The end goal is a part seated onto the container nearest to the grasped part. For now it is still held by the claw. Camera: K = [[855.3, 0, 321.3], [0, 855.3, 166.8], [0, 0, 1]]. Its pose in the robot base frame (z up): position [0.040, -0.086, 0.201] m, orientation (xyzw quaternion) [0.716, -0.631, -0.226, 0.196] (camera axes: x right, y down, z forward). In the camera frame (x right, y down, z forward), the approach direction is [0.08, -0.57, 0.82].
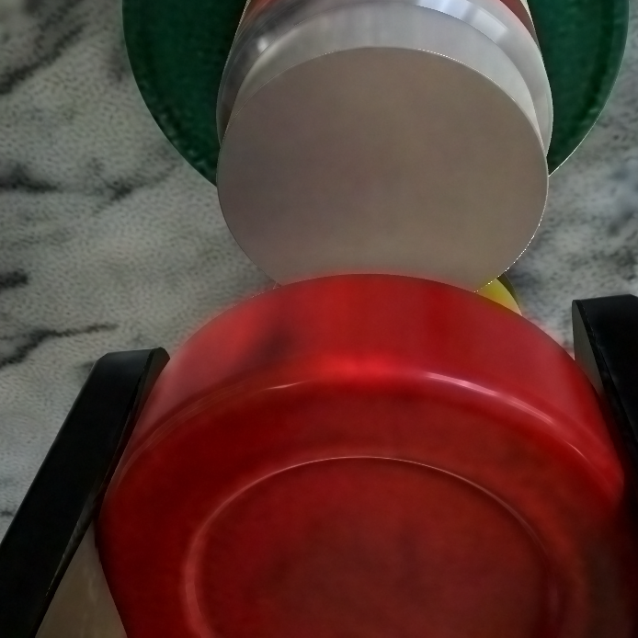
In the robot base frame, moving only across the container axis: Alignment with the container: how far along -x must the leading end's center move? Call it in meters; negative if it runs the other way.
-0.0073
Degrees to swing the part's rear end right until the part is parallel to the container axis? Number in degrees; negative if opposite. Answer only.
0
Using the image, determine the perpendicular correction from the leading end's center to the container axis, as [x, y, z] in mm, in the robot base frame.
[7.3, 1.0, 0.0]
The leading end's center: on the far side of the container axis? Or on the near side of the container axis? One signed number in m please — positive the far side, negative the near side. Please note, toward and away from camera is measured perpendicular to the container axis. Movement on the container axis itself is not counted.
+0.0074
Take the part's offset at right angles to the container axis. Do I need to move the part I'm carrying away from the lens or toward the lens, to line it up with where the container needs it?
I need to move it toward the lens.
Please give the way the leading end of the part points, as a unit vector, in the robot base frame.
[-0.19, -0.02, -0.98]
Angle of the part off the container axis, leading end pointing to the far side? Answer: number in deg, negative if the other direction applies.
+11
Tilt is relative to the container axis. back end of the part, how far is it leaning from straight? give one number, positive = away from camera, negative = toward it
-11°
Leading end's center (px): [372, 477]
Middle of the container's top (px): [380, 195]
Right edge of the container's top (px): [549, 201]
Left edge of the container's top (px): [215, 189]
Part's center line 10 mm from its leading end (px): [369, 567]
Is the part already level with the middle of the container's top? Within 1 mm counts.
No
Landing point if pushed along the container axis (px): [379, 243]
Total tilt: 11°
